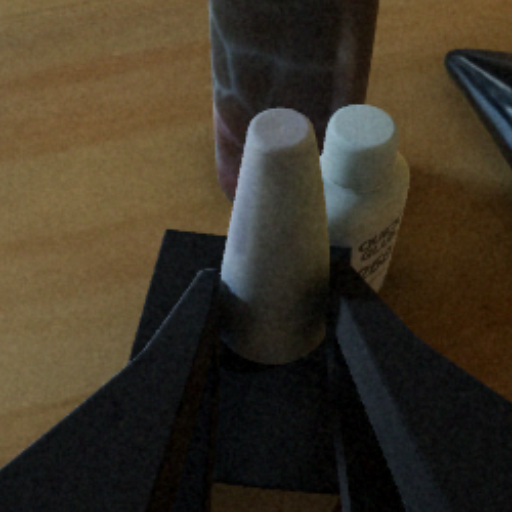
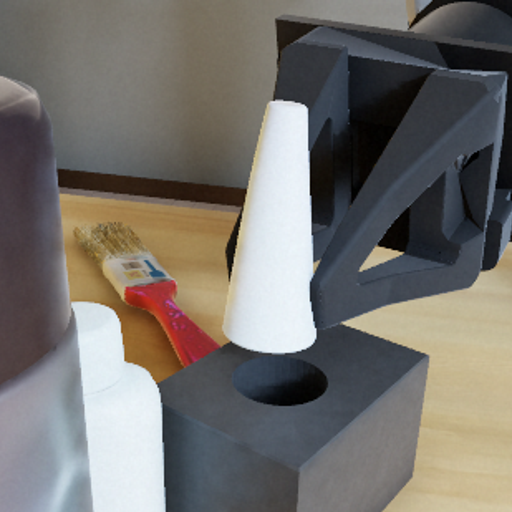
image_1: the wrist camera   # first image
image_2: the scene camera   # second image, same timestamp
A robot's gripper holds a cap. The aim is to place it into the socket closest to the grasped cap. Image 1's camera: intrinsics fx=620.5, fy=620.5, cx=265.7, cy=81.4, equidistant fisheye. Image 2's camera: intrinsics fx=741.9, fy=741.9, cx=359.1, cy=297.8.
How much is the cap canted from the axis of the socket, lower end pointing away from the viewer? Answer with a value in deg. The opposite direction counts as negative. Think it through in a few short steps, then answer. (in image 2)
If it were straight, the cap would be seen about 61° from end-on
It's seen about 65° from end-on
Its top leans 65 - 61 = 4° away from the viewer, so its lower end points toward the viewer
Answer: -4
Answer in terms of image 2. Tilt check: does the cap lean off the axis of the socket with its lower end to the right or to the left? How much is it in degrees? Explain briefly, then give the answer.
Lower end at (269, 334)
50 mm back along its center line: (285, 133)
If it were straight, that would be at (276, 135)
The difference has a component of 8.7 px to the right
At about 4.52 px/mm, that's 8.7 / 4.52 = 1.9 mm
Its top leans asin(1.9 / 50) = 2° that way, so its lower end points to the left
Answer: left, 2°
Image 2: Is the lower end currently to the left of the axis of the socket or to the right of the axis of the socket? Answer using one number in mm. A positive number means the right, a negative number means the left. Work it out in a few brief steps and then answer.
Lower end at (269, 334), socket at (280, 379)
Gap along the axis ≈ 9.8 mm
Pushed straight in, it lands at (268, 368)
Its miss has a component of 12.4 px to the left
Scale that way ≈ 3.99 px/mm
Offset = 12.4 / 3.99 = 3.1 mm
Answer: -3.1
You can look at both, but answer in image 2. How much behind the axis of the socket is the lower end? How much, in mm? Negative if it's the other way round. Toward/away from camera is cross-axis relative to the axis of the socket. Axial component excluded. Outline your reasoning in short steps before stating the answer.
Image 2: lower end at (269, 334), socket at (280, 379)
Image 1: lower end at (271, 317), socket at (246, 327)
Let g be the gap along the axis, d the offset away from image 2's camera, and s the offset to the right in image 2
s ≈ -3.1 mm
In image 2 it looks 11.0 mm out along the axis: 0.85 g + 0.53 d + 0.01 s = 11.0
In image 1 it looks 2.1 mm out along the axis: 0.5 g - 0.77 d - 0.4 s = 2.1
Solving: g = 9.7 mm, d = 5.2 mm
Answer: 5.2
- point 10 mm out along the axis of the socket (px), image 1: (246, 304)
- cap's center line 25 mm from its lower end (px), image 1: (275, 253)
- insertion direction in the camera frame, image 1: [-0.02, 0.79, 0.61]
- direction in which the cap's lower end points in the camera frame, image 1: [-0.02, 0.74, 0.67]
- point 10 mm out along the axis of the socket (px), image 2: (281, 344)
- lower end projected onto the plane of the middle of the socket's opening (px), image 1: (270, 339)
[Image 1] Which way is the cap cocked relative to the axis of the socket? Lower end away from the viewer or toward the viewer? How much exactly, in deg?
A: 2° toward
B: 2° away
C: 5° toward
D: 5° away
D
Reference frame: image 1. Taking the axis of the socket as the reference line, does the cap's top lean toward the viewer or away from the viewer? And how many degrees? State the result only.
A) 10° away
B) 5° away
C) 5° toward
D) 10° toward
C
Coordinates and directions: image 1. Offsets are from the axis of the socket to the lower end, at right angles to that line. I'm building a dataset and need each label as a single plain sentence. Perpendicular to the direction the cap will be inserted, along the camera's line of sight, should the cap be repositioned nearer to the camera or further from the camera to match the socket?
It should be repositioned further from the camera.
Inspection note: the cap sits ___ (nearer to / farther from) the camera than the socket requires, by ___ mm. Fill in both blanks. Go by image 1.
Nearer to, 3.0 mm
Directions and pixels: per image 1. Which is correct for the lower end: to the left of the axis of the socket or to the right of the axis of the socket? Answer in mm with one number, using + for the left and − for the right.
-5.2
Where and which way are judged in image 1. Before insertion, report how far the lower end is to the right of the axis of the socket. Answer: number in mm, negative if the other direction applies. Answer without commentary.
5.2
